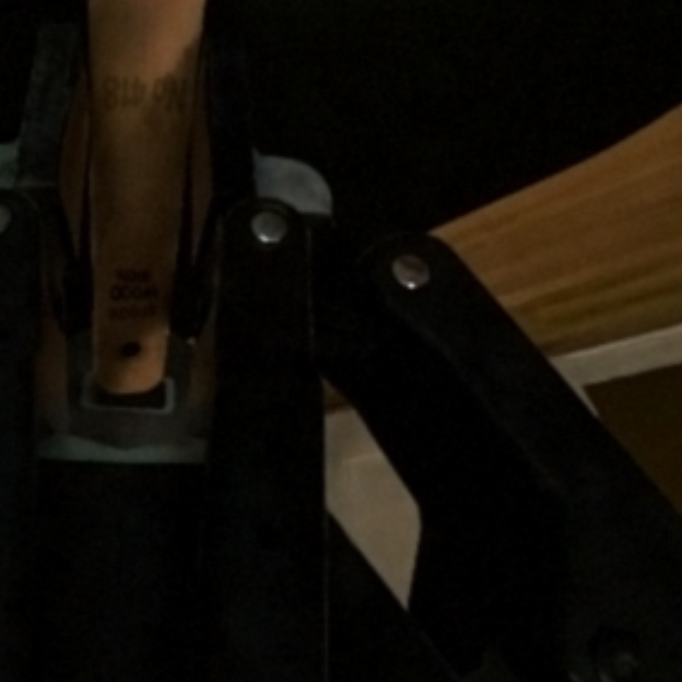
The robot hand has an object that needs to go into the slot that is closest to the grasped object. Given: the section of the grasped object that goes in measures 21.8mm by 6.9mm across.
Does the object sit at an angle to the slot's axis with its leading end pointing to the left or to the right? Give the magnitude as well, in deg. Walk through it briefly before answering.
Leading end at (128, 387)
50 mm back along its center line: (133, 261)
If it were straight, that would be at (131, 288)
The difference has a component of 1.8 px to the right
At about 3.98 px/mm, that's 1.8 / 3.98 = 0.5 mm
Its back end leans asin(0.5 / 50) = 1° that way, so its leading end points to the left
Answer: left, 1°

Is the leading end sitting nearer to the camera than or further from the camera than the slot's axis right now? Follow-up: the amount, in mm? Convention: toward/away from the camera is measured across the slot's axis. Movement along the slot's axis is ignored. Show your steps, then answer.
Leading end at (128, 387), slot at (127, 392)
Gap along the axis ≈ 3.5 mm
Pushed straight in, it lands at (127, 392)
Its miss has a component of 0.1 px further from the camera
Scale that way ≈ 2.61 px/mm
Offset = 0.1 / 2.61 = 0.0 mm
Answer: 0.0 mm

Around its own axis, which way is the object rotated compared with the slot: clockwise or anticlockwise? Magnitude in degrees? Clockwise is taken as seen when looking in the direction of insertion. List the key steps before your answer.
Across its leading end, its midline runs from (107, 388) to (147, 385)
Matched to the slot, that would run from (107, 385) to (148, 388)
So it's rolled about 12° anticlockwise
Answer: anticlockwise, 12°

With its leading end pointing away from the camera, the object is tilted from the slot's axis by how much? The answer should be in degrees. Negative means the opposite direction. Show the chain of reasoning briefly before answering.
If it were straight, the object would be seen about 29° from end-on
It's seen about 40° from end-on
Its back end leans 40 - 29 = 11° further from the camera, so its leading end points nearer to the camera
Answer: -11

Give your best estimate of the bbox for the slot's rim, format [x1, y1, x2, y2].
[86, 374, 167, 410]

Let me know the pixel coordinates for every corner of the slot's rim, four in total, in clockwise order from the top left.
(91, 374), (167, 380), (166, 410), (86, 404)
